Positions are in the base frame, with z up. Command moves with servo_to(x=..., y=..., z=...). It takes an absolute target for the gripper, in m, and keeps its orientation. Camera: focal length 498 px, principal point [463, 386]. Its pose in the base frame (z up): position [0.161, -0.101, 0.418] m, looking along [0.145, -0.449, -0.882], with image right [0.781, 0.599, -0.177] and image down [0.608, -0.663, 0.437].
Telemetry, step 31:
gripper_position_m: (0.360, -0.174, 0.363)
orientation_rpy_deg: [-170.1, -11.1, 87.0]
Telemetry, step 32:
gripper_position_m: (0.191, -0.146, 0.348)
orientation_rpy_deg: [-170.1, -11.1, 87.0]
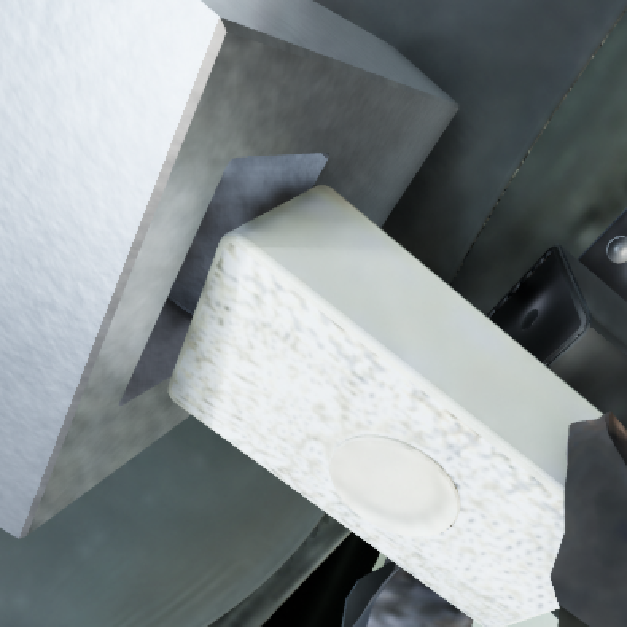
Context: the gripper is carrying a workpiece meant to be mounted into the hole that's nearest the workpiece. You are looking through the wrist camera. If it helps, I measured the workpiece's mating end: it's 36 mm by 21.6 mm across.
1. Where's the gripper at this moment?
(0.191, -0.146, 0.348)
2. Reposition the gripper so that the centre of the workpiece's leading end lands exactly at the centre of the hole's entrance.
servo_to(x=0.190, y=-0.144, z=0.350)
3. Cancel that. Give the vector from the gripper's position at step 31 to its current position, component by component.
(-0.169, 0.028, -0.015)
